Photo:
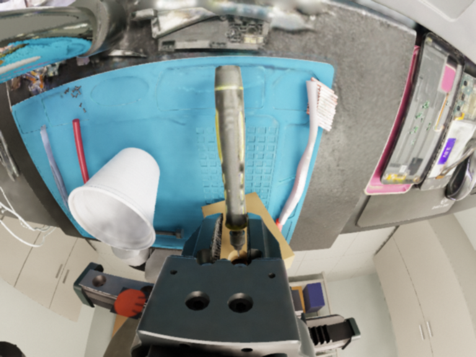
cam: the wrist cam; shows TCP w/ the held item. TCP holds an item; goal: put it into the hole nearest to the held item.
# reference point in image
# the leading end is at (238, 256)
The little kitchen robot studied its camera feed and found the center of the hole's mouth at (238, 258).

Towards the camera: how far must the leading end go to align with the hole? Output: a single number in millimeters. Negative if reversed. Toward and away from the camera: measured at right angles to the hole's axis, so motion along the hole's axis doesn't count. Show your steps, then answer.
Leading end at (238, 256), hole at (238, 258)
Gap along the axis ≈ 3.6 mm
Pushed straight in, it lands at (238, 258)
Its miss has a component of 0.2 px closer to the camera
Scale that way ≈ 1.18 px/mm
Offset = 0.2 / 1.18 = 0.2 mm
Answer: -0.2
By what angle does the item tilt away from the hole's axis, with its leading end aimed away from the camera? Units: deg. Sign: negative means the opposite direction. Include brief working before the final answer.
If it were straight, the item would be seen about 28° from end-on
It's seen about 50° from end-on
Its back end leans 50 - 28 = 22° farther from the camera, so its leading end points closer to the camera
Answer: -22
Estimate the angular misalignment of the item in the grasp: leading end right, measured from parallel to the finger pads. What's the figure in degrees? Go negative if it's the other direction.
3
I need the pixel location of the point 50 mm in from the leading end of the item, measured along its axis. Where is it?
(234, 192)
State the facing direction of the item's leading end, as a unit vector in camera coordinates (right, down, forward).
[0.05, 0.95, 0.31]
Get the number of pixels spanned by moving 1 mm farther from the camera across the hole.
1.2
